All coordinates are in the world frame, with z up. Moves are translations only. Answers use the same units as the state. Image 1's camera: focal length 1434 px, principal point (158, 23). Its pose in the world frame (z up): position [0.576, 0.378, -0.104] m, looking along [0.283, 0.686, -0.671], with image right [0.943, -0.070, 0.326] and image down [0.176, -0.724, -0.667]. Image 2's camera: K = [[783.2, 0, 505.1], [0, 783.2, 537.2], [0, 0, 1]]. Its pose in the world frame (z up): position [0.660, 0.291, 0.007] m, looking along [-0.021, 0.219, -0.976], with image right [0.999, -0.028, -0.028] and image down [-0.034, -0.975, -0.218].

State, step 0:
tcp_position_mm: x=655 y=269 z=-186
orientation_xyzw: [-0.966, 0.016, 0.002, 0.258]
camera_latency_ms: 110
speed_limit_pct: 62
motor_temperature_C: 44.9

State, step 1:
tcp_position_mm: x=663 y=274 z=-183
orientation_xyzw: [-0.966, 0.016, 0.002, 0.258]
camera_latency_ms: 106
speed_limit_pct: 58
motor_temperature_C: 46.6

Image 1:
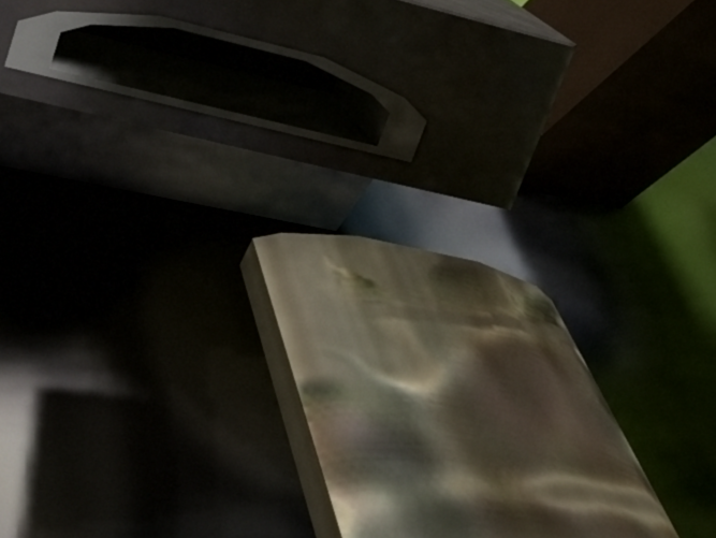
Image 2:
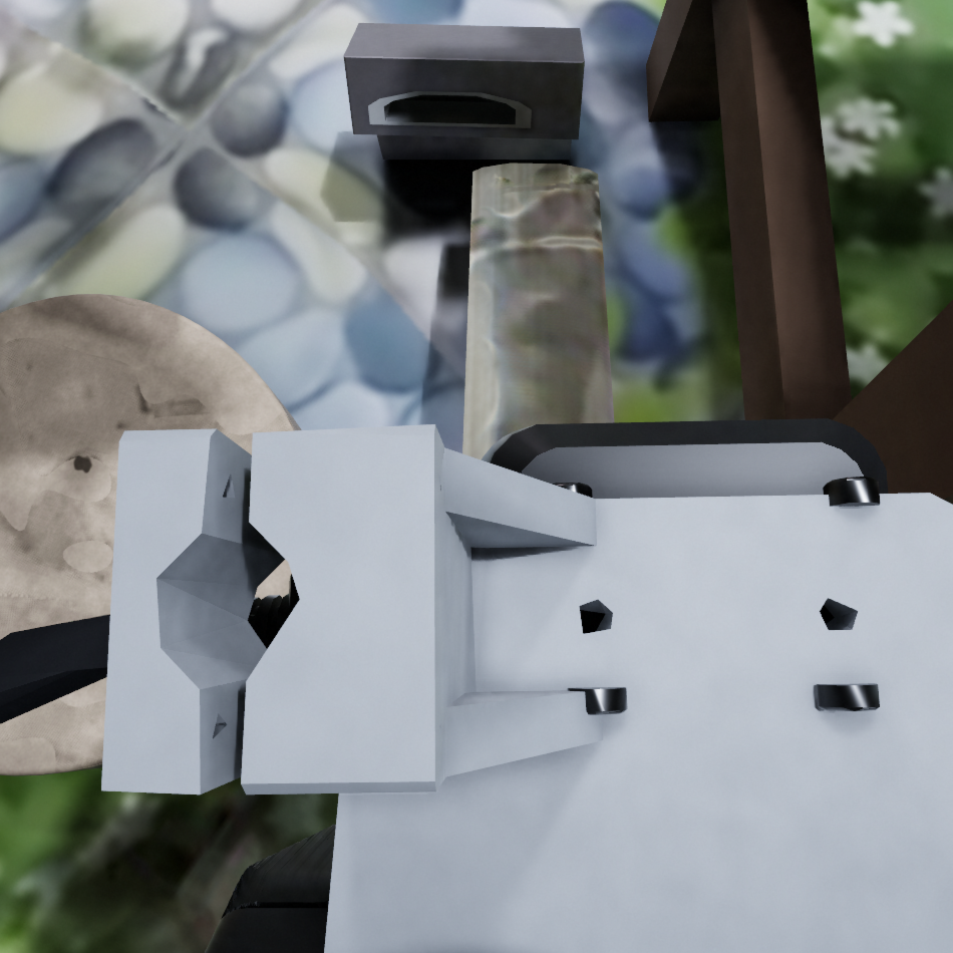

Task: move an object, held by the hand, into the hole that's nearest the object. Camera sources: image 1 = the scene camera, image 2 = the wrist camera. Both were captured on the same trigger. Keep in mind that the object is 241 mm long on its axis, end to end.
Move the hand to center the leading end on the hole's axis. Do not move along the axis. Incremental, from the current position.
x=-30 y=11 z=18
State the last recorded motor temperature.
46.6 C
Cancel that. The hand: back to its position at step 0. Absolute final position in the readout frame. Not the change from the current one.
x=655 y=269 z=-186
